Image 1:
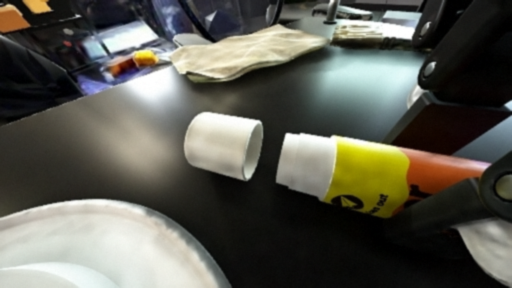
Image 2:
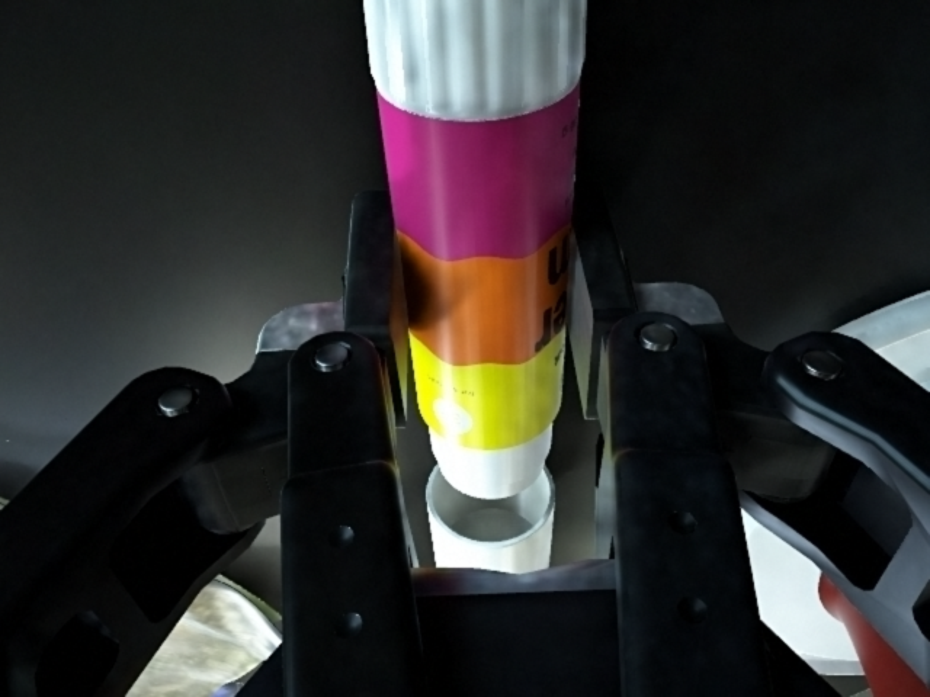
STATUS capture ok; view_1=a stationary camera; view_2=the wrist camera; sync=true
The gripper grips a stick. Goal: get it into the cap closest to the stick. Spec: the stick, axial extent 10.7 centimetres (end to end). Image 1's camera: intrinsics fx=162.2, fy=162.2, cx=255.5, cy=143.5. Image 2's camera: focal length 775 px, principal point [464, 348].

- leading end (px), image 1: [280, 157]
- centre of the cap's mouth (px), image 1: [254, 150]
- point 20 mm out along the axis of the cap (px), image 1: [294, 159]
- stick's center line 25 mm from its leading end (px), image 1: [336, 169]
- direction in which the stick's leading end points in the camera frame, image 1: [-0.95, -0.20, 0.23]
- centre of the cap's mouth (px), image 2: [490, 490]
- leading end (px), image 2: [491, 455]
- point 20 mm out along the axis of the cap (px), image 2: [488, 436]
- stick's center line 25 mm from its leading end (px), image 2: [488, 378]
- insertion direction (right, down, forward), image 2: [0.04, 0.71, 0.70]
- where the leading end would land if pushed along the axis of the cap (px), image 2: [492, 490]
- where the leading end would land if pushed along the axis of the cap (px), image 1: [253, 151]
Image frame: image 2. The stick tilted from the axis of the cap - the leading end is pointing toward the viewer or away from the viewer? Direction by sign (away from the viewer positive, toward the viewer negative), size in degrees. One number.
0
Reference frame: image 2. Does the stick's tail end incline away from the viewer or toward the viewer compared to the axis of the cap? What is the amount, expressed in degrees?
0°
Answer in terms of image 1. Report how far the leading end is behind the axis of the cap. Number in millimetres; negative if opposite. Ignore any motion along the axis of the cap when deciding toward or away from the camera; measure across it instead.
-0.4
